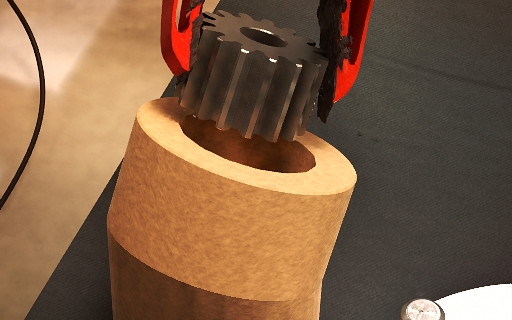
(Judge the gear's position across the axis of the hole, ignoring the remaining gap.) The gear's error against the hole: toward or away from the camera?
Away
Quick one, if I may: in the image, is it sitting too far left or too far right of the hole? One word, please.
left
